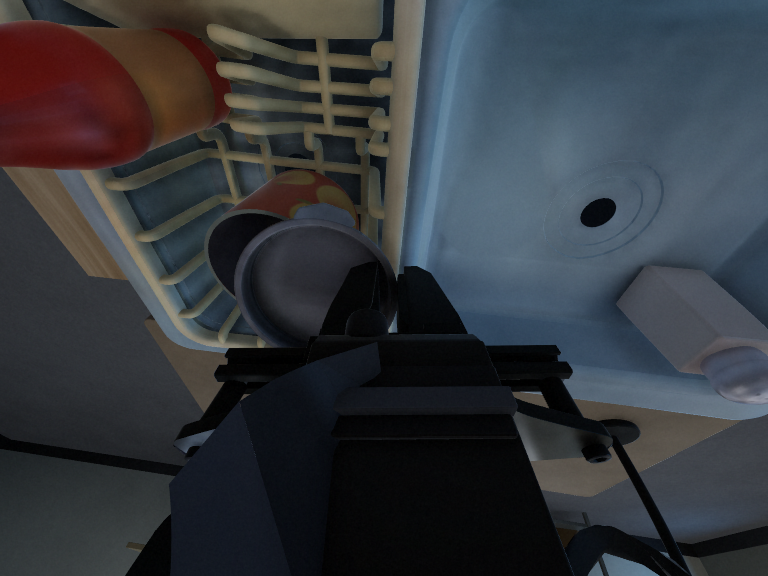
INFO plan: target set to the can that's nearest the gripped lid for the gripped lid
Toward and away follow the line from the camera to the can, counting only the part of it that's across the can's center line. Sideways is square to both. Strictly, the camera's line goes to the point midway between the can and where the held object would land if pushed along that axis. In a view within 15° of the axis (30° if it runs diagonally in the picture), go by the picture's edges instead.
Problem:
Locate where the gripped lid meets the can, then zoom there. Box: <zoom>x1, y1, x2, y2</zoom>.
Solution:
<zoom>210, 50, 580, 420</zoom>
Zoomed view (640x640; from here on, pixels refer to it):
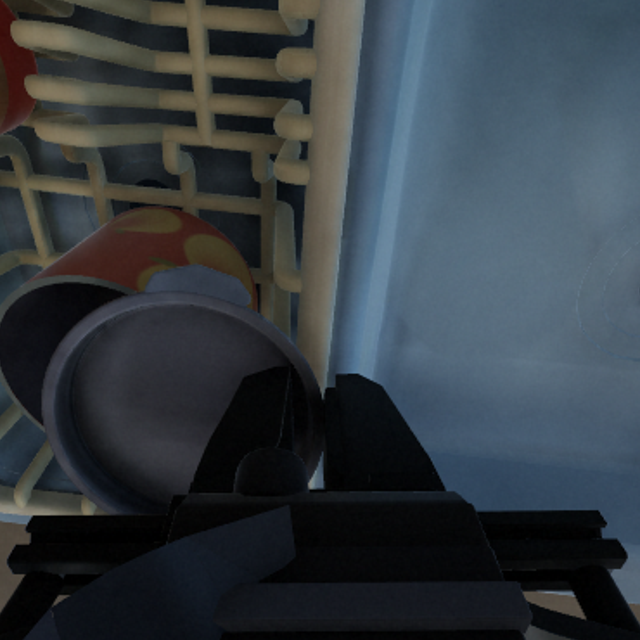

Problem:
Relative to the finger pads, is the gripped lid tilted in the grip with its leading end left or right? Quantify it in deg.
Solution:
2° left

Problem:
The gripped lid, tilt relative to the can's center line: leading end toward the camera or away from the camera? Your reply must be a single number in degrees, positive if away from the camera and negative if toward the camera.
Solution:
15

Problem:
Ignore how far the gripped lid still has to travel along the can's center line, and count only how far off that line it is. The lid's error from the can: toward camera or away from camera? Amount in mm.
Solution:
Toward camera, 14.7 mm.

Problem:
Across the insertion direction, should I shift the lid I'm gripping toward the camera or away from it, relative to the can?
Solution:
I should shift it away from the camera.
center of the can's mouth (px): (109, 386)
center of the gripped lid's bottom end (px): (192, 414)
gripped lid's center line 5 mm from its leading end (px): (189, 423)
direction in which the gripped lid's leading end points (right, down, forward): [-0.03, -0.44, 0.90]
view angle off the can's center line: 45°
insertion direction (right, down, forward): [0.11, -0.63, 0.77]
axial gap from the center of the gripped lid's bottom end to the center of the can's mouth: 9.8 mm
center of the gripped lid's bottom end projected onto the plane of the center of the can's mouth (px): (203, 390)
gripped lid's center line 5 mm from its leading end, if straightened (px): (186, 427)
